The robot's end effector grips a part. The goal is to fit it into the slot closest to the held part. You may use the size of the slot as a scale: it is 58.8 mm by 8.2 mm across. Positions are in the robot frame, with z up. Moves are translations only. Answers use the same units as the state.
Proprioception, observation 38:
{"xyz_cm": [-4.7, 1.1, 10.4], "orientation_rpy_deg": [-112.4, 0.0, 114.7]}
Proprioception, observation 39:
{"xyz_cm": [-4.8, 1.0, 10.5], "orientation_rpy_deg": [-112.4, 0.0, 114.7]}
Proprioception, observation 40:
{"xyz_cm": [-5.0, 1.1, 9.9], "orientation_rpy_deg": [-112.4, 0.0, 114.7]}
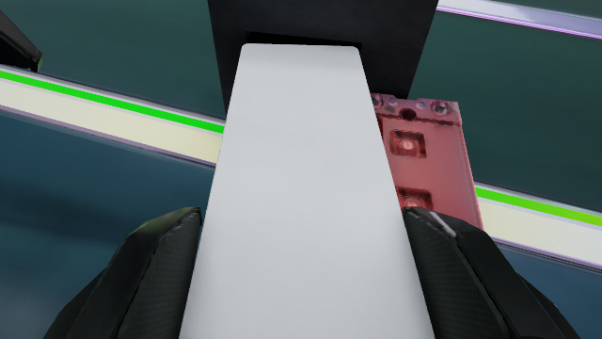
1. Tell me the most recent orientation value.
[-112.4, 0.0, 114.7]

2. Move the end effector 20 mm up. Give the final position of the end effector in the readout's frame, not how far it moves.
[-5.0, 1.1, 11.9]

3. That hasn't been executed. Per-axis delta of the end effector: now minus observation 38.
[-0.3, 0.0, -0.5]
